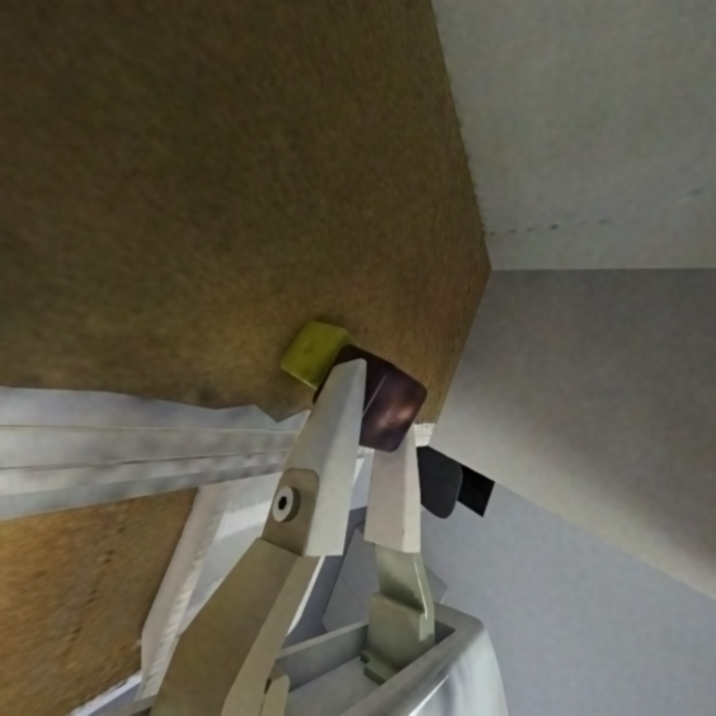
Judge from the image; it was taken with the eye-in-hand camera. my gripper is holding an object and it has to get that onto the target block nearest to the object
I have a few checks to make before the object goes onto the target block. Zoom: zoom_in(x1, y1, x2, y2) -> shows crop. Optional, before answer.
zoom_in(270, 290, 450, 470)
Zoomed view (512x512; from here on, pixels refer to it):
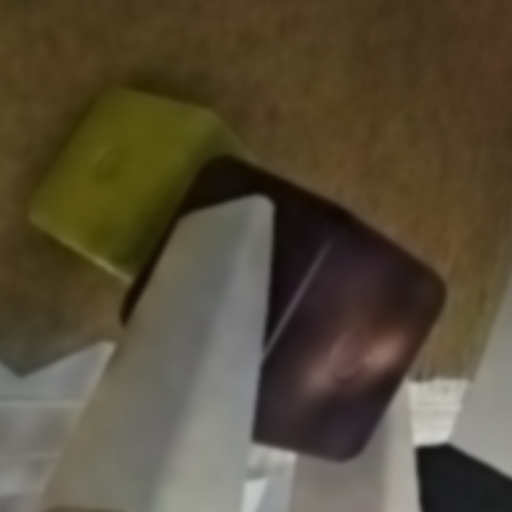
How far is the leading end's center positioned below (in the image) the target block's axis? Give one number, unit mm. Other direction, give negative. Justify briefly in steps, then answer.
Leading end at x=225, y=262, target block at x=216, y=225
Gap along the axis ≈ 7.3 mm
Pushed straight on, it lands at x=199, y=251
Its miss has a component of 29.9 px toward the bottom of the picture
Scale that way ≈ 5.01 px/mm
Offset = 29.9 / 5.01 = 6.0 mm
=> +6.0
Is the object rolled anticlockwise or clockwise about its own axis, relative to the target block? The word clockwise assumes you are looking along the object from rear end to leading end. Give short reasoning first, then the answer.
Across its leading end, its midline runs from x=179, y=341 to x=270, y=184
Matched to the target block, that would run from x=170, y=336 to x=278, y=190
So it's rolled about 8° anticlockwise
=> Anticlockwise
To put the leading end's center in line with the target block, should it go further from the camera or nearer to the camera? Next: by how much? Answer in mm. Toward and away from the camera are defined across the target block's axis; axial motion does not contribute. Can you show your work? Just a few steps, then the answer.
Leading end at x=225, y=262, target block at x=216, y=225
Gap along the axis ≈ 7.3 mm
Pushed straight on, it lands at x=199, y=251
Its miss has a component of 5.2 px nearer to the camera
Scale that way ≈ 3.4 px/mm
Offset = 5.2 / 3.4 = 1.5 mm
=> Further, 1.5 mm
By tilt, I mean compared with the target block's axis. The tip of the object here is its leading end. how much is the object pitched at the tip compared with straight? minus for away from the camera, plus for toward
-9°
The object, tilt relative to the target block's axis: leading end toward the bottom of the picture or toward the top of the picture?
Up
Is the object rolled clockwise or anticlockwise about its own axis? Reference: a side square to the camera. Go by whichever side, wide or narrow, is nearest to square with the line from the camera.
Anticlockwise
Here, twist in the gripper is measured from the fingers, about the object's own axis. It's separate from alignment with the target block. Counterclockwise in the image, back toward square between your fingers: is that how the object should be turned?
No
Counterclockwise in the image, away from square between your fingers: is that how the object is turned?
Yes
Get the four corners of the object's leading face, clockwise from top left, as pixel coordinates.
x=207, y=143, x=322, y=218, x=239, y=362, x=106, y=315
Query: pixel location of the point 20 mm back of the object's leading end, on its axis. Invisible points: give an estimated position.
x=288, y=308
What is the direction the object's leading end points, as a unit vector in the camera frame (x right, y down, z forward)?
[-0.56, -0.30, 0.77]
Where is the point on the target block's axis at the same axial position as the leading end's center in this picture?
x=241, y=236
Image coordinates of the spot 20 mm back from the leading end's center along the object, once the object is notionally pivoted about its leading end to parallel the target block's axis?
x=306, y=298
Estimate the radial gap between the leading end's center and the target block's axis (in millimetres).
6.2 mm
